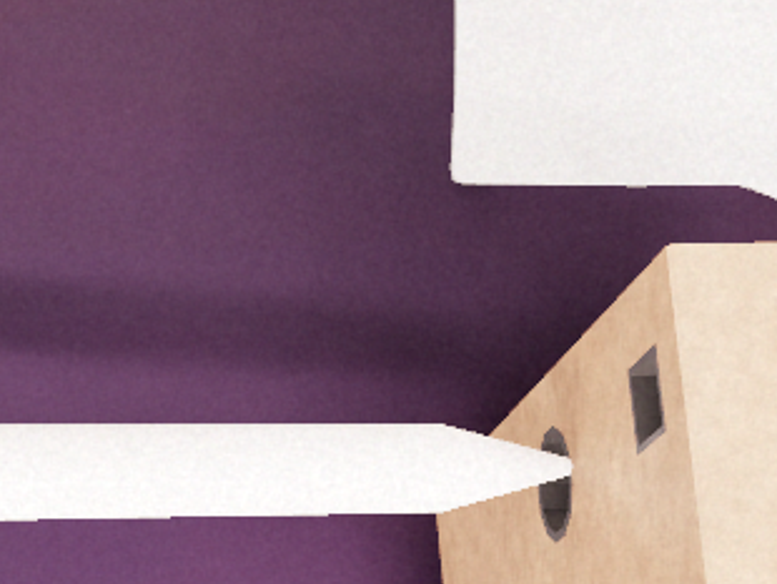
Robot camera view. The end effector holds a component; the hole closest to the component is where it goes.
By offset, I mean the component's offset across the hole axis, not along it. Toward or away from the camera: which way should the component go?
Away from the camera
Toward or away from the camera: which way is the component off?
Toward the camera
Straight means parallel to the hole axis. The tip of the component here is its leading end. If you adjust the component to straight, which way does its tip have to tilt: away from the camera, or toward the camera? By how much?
Toward the camera, 14 degrees
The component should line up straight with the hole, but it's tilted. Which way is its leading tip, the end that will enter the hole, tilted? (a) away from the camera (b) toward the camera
a
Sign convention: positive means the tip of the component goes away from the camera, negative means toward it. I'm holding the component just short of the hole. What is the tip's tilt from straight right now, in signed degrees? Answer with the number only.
14
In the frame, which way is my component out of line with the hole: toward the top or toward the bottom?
top
